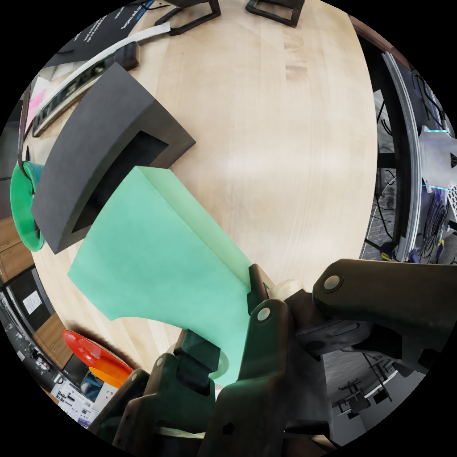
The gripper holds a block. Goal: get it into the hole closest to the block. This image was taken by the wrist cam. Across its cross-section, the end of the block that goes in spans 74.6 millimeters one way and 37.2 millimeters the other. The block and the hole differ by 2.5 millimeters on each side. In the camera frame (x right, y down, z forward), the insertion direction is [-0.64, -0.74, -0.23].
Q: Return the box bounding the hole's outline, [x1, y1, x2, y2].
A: [70, 130, 169, 234]
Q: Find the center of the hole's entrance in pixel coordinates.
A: [116, 186]
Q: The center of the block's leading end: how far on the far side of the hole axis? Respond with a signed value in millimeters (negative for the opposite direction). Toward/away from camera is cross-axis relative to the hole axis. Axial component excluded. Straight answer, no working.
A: -18.7
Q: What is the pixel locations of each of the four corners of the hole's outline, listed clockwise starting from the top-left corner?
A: [140, 130], [169, 144], [106, 218], [70, 234]
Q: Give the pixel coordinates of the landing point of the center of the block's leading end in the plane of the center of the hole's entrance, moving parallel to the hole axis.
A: [88, 193]
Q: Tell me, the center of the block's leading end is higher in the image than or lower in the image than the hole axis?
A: Lower
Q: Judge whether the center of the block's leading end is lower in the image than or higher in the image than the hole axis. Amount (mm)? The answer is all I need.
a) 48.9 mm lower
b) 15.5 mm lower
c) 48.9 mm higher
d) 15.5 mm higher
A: b
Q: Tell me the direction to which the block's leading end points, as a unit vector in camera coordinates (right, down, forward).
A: [-0.64, -0.73, -0.24]
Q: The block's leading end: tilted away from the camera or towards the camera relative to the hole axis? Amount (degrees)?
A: Towards, 1°
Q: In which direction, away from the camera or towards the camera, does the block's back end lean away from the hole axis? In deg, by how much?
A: Away, 1°
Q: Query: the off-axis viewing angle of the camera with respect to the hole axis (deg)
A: 67°
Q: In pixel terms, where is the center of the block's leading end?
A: [109, 222]
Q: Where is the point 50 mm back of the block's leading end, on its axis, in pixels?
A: [176, 292]
